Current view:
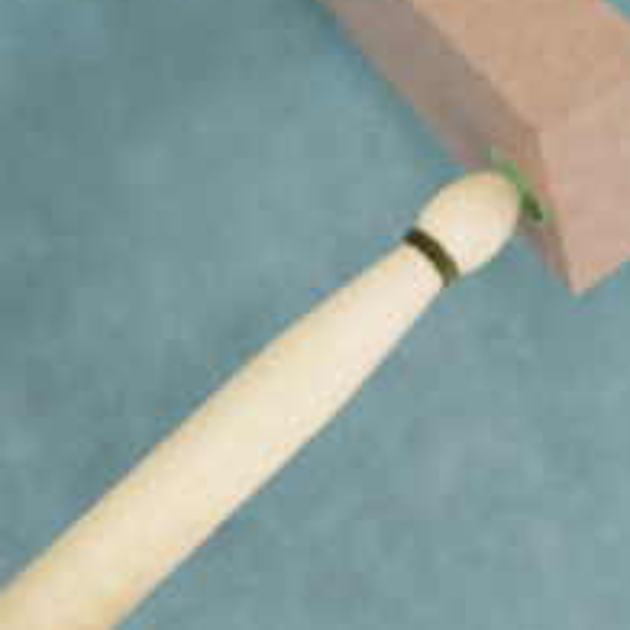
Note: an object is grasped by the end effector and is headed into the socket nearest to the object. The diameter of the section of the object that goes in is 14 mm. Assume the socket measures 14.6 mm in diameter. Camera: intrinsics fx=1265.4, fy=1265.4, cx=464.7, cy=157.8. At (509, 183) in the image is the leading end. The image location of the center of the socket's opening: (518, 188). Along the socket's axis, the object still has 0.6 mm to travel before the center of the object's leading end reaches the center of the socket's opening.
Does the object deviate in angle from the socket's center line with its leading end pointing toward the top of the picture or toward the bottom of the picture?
up

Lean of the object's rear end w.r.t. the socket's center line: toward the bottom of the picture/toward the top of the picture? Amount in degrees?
9° down

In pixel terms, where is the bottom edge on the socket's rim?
(541, 223)

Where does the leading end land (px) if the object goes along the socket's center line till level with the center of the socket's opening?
(512, 181)

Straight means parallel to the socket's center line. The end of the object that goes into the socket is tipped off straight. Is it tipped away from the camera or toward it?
away

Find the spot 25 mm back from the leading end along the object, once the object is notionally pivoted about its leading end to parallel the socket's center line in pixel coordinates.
(388, 262)

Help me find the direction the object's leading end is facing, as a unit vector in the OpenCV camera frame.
[0.70, -0.64, 0.31]

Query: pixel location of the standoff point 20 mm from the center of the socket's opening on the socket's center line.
(421, 251)

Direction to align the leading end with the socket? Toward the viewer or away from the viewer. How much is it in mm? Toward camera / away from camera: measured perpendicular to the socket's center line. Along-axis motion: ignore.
Hard to tell from this view: somewhere between 4.0 mm toward and 7.0 mm away. A closer look or another angle would help.

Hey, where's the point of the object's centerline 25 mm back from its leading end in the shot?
(405, 280)

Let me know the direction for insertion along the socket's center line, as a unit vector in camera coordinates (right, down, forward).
[0.82, -0.53, 0.20]
